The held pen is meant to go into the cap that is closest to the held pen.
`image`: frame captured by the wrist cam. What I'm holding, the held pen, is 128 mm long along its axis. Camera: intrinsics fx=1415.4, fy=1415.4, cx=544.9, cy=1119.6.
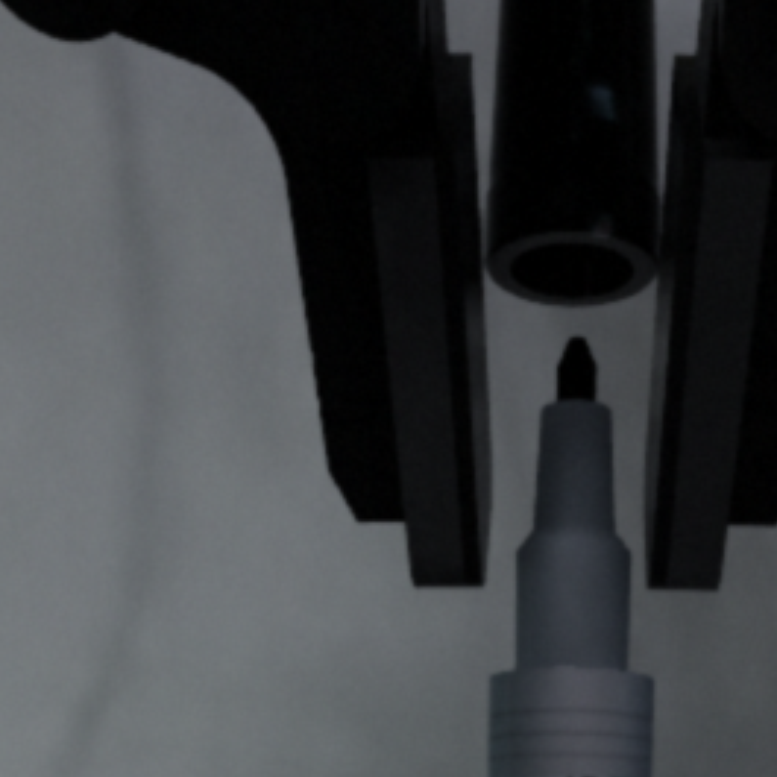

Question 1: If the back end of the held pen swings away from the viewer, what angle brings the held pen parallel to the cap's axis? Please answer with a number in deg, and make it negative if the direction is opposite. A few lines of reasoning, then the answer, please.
If it were straight, the held pen would be seen about 69° from end-on
It's seen about 70° from end-on
Its back end leans 70 - 69 = 1° away from the viewer, so its leading end points toward the viewer
Answer: -1
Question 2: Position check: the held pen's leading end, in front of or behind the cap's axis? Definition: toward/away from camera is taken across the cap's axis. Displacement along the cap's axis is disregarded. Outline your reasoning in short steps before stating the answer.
Leading end at (577, 338), cap at (571, 271)
Gap along the axis ≈ 5.3 mm
Pushed straight in, it lands at (578, 279)
Its miss has a component of 8.2 px away from the viewer
Scale that way ≈ 4.74 px/mm
Offset = 8.2 / 4.74 = 1.7 mm
Answer: Behind
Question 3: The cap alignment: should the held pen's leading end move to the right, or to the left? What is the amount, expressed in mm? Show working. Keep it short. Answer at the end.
Leading end at (577, 338), cap at (571, 271)
Gap along the axis ≈ 5.3 mm
Pushed straight in, it lands at (578, 279)
Its miss has a component of 7.1 px to the right
Scale that way ≈ 10.59 px/mm
Offset = 7.1 / 10.59 = 0.7 mm
Answer: Left, 0.7 mm
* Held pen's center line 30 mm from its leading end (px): (571, 664)
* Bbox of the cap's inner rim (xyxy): [510, 242, 633, 297]
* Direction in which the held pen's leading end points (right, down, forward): [0.02, -0.99, -0.15]
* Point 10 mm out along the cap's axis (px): (569, 384)
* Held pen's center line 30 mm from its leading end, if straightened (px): (570, 663)
